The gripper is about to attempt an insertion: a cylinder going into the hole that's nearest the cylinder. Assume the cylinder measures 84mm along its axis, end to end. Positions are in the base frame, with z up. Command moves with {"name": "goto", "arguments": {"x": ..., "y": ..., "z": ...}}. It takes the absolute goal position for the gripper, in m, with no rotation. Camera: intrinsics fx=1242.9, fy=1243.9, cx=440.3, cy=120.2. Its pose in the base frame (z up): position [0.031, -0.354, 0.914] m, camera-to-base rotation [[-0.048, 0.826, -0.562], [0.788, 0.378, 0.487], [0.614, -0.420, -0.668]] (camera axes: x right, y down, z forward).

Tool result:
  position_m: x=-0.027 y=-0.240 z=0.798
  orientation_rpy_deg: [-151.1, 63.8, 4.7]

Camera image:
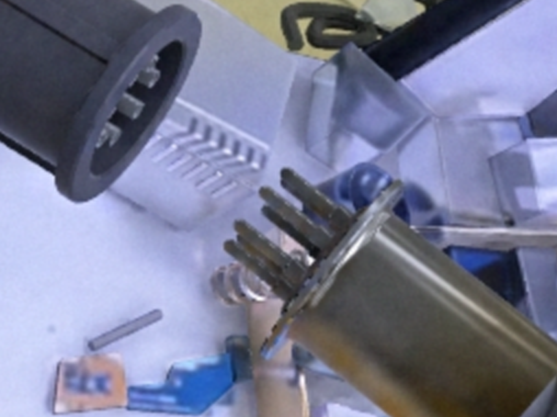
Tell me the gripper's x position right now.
-0.027 m

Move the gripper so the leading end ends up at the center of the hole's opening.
{"name": "goto", "arguments": {"x": -0.038, "y": -0.256, "z": 0.792}}

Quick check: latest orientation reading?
[-151.1, 63.8, 4.7]
